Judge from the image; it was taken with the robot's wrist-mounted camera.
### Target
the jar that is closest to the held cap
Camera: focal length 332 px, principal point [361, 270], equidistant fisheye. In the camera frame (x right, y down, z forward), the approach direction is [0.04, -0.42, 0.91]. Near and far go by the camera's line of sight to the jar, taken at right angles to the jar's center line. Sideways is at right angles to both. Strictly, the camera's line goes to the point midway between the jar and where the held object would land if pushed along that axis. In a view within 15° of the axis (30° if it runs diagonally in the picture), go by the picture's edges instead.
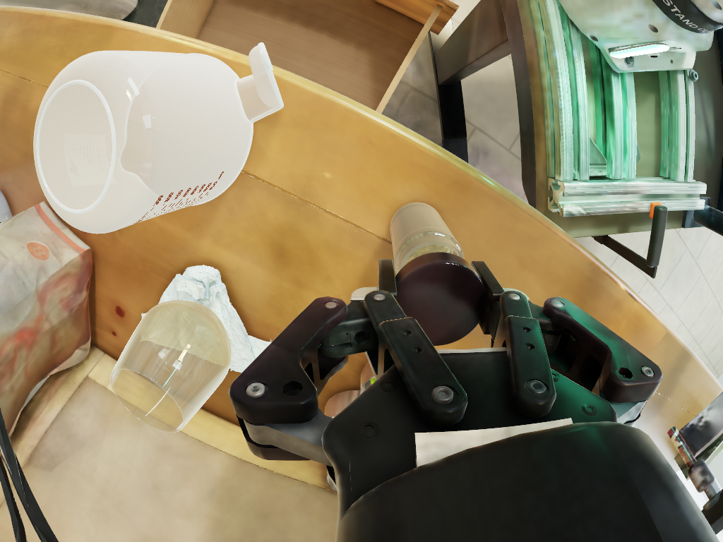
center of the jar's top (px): [433, 273]
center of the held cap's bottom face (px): [435, 294]
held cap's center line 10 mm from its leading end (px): [439, 305]
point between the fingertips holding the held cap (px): [430, 275]
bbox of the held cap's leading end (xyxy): [389, 251, 479, 332]
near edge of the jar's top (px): [422, 243]
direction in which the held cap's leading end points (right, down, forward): [0.04, -0.42, 0.91]
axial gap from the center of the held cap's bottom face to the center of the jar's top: 27.1 mm
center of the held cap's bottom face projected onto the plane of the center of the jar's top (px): [428, 270]
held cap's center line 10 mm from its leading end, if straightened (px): [439, 305]
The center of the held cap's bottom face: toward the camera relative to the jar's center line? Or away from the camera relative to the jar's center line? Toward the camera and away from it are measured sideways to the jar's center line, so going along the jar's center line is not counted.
toward
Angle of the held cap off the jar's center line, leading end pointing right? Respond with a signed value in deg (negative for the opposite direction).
0
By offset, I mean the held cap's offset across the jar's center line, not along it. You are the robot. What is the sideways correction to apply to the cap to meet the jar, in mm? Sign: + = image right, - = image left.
+2.3 mm
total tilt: 0°
